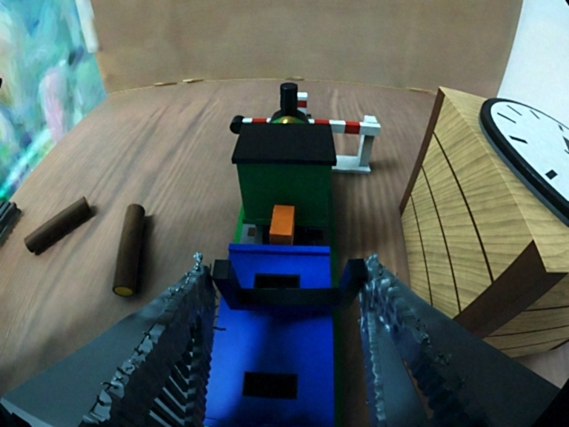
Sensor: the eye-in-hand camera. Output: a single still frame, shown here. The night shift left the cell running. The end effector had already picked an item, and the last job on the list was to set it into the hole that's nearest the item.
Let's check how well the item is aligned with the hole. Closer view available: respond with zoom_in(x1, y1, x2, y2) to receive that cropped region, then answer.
zoom_in(200, 210, 360, 370)
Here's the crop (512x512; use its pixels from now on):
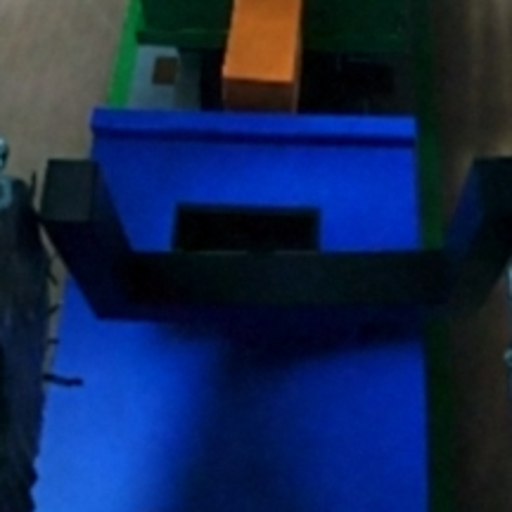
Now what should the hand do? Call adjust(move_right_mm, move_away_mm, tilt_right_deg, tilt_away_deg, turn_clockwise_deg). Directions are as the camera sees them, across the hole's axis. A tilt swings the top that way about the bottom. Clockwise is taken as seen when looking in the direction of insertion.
adjust(-6.1, 15.1, 1, 4, 2)
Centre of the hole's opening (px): (245, 237)
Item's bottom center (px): (287, 317)
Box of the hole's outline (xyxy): [175, 207, 314, 266]
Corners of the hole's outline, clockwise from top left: (181, 207), (314, 213), (313, 266), (175, 260)
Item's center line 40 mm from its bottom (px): (285, 203)
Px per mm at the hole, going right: 6.2
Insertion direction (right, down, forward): [0.01, 0.68, 0.74]
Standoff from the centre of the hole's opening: 1.7 mm
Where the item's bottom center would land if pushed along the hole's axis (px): (287, 322)
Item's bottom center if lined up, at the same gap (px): (245, 232)
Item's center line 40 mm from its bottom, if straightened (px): (289, 180)
